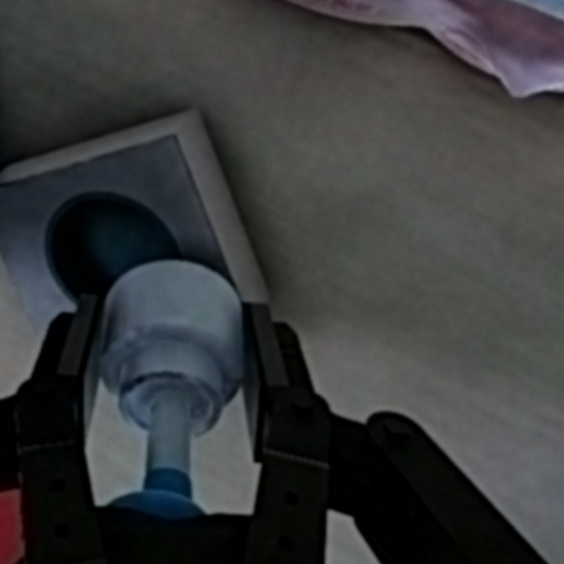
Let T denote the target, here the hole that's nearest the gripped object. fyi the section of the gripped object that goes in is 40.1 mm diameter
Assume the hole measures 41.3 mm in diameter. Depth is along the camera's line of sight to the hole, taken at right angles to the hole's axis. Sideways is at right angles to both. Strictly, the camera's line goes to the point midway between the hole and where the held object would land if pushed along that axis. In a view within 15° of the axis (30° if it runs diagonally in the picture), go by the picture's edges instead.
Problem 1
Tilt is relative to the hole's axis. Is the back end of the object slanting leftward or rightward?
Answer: It slants rightward.
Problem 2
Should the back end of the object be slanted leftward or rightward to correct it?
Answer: It should be slanted leftward.
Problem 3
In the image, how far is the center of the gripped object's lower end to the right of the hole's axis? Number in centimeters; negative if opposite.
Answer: +2.4
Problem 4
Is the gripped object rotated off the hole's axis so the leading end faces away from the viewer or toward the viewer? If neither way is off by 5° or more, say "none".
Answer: none
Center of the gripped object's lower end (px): x=172, y=313
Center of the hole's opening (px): x=111, y=260
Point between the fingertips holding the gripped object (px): x=171, y=337
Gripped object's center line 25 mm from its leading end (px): x=171, y=383
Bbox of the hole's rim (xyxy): [50, 198, 175, 318]
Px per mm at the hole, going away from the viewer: 2.6
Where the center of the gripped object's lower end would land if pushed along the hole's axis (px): x=179, y=301
